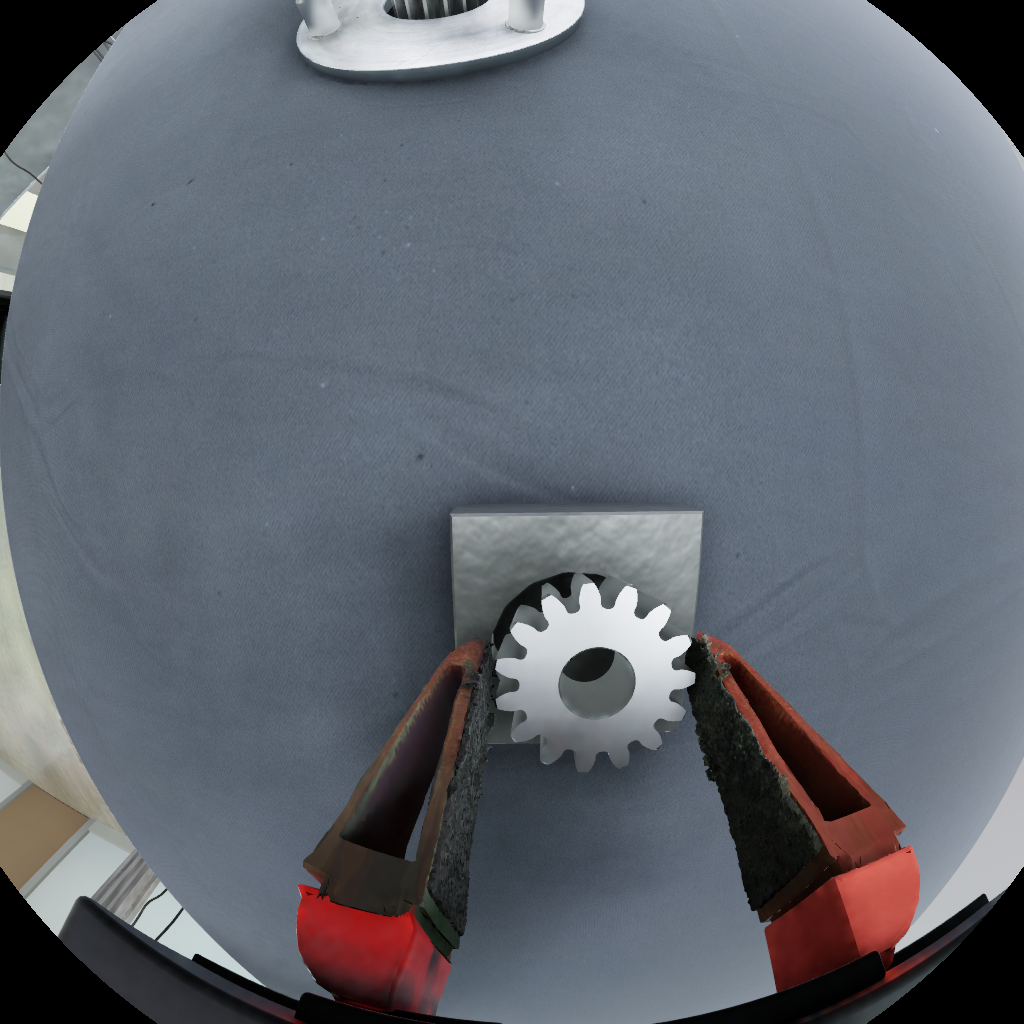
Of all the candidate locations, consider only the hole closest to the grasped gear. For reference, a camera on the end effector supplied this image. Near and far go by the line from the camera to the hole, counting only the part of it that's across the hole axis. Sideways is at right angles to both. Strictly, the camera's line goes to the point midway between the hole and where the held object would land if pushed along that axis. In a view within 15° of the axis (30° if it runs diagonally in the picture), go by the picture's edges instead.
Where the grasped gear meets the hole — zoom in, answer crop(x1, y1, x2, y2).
crop(430, 480, 770, 820)
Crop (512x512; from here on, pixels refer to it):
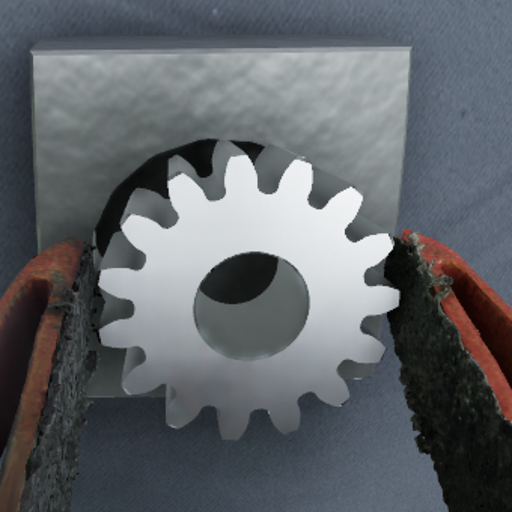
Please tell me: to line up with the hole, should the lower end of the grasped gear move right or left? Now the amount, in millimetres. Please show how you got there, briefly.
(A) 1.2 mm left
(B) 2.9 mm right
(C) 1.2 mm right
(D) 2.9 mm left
Leading end at [234, 261], hole at [213, 254]
Gap along the axis ≈ 5.8 mm
Pushed straight in, it lands at [228, 248]
Its miss has a component of 16.3 px right
Scale that way ≈ 5.6 px/mm
Offset = 16.3 / 5.6 = 2.9 mm
Answer: D
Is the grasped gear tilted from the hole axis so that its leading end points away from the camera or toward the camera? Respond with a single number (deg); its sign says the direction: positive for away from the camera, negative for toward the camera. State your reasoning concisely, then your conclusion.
If it were straight, the grasped gear would be seen about 28° from end-on
It's seen about 16° from end-on
Its back end leans 28 - 16 = 12° toward the camera, so its leading end points away from the camera
Answer: 12
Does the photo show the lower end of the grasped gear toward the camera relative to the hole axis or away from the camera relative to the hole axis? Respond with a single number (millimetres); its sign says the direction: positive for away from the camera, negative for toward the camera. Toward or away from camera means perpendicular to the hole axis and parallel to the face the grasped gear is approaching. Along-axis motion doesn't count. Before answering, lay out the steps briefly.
Leading end at [234, 261], hole at [213, 254]
Gap along the axis ≈ 5.8 mm
Pushed straight in, it lands at [228, 248]
Its miss has a component of 0.8 px toward the camera
Scale that way ≈ 4.9 px/mm
Offset = 0.8 / 4.9 = 0.2 mm
Answer: -0.2
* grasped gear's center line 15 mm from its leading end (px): [243, 286]
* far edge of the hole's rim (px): [248, 346]
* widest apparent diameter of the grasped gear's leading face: 244 px
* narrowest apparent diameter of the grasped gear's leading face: 230 px
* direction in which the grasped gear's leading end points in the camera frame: [0.07, 0.08, 0.99]
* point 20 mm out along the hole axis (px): [232, 309]
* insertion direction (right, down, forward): [-0.02, -0.12, 0.99]
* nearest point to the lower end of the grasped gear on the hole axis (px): [218, 268]
